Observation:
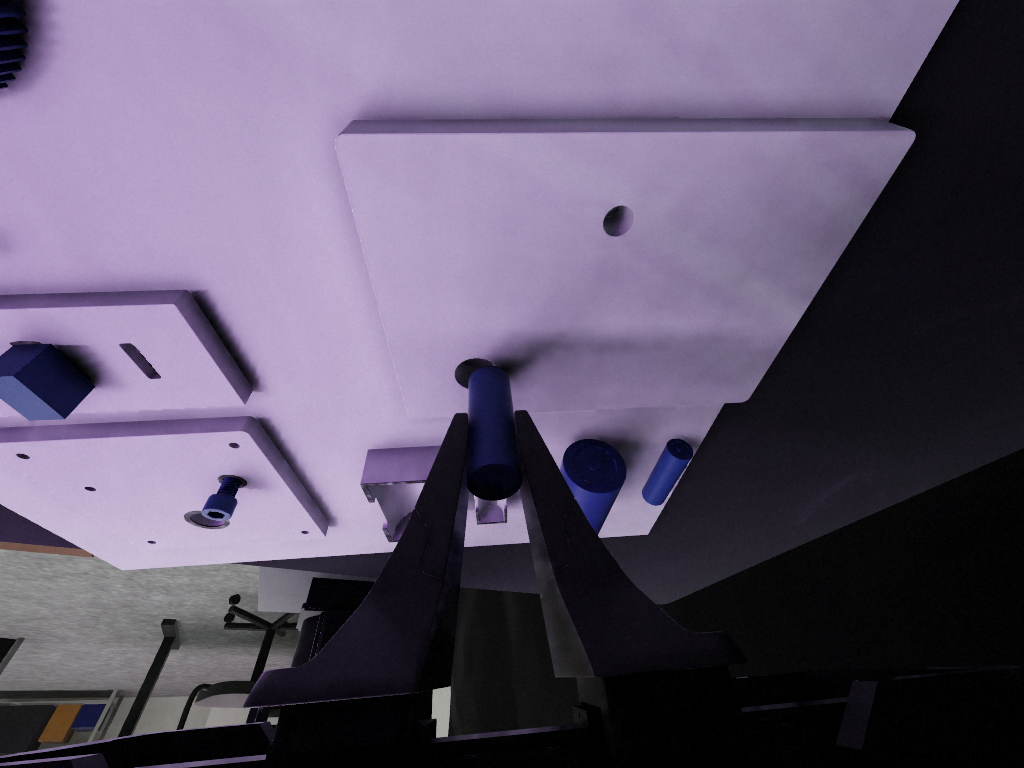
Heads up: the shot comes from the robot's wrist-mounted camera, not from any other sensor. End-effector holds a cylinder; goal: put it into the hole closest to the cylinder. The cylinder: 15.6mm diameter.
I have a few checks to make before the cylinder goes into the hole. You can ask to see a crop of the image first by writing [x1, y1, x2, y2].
[380, 310, 610, 540]
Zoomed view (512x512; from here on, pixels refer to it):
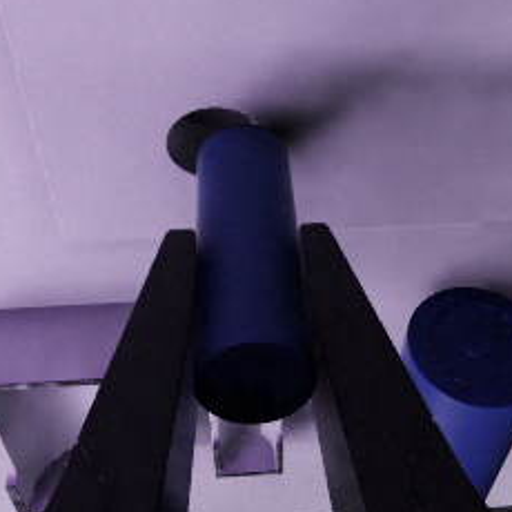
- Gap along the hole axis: 5 mm
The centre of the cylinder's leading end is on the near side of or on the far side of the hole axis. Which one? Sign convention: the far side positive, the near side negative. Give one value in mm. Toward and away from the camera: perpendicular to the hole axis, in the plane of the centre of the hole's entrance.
-1
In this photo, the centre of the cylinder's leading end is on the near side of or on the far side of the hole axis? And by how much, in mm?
Near side, 1 mm
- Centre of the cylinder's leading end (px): [243, 159]
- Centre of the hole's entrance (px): [215, 144]
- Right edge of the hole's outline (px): [264, 143]
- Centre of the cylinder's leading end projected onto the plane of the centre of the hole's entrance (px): [242, 141]
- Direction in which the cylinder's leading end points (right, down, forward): [-0.08, -0.59, 0.80]
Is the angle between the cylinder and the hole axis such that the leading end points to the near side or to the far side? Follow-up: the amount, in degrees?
Far side, 9°
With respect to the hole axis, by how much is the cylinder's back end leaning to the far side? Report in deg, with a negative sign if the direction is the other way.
-9
